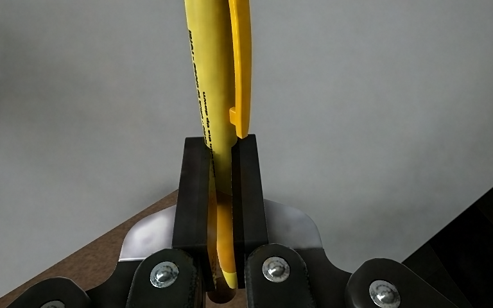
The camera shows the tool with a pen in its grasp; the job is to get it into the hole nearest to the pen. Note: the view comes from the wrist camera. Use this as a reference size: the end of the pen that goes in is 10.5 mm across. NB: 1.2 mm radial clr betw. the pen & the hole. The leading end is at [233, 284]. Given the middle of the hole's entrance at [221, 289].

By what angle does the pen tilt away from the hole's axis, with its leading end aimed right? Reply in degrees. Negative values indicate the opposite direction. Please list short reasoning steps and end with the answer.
Leading end at [233, 284]
50 mm back along its center line: [226, 202]
If it were straight, that would be at [223, 195]
The difference has a component of 1.9 px right
At about 2.95 px/mm, that's 1.9 / 2.95 = 0.6 mm
Its tail end leans asin(0.6 / 50) = 1° that way, so its leading end points left
So: -1
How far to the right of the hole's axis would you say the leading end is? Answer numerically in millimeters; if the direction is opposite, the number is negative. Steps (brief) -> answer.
Leading end at [233, 284], hole at [221, 289]
Gap along the axis ≈ 2.8 mm
Pushed straight in, it lands at [233, 288]
Its miss has a component of 12.0 px right
Scale that way ≈ 2.31 px/mm
Offset = 12.0 / 2.31 = 5.2 mm
So: 5.2
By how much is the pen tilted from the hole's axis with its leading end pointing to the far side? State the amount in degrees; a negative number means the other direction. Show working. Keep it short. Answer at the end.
If it were straight, the pen would be seen about 35° from end-on
It's seen about 31° from end-on
Its tail end leans 35 - 31 = 4° to the near side, so its leading end points to the far side
So: 4
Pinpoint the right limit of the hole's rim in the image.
[236, 287]
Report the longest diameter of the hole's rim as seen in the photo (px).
30 px
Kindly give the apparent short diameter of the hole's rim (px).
26 px
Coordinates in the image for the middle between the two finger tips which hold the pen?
[223, 159]
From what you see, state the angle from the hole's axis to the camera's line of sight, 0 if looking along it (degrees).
34°
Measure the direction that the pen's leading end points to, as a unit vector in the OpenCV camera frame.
[0.02, 0.80, 0.60]
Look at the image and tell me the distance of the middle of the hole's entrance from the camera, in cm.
14.9 cm
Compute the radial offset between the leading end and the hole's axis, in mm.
5.2 mm
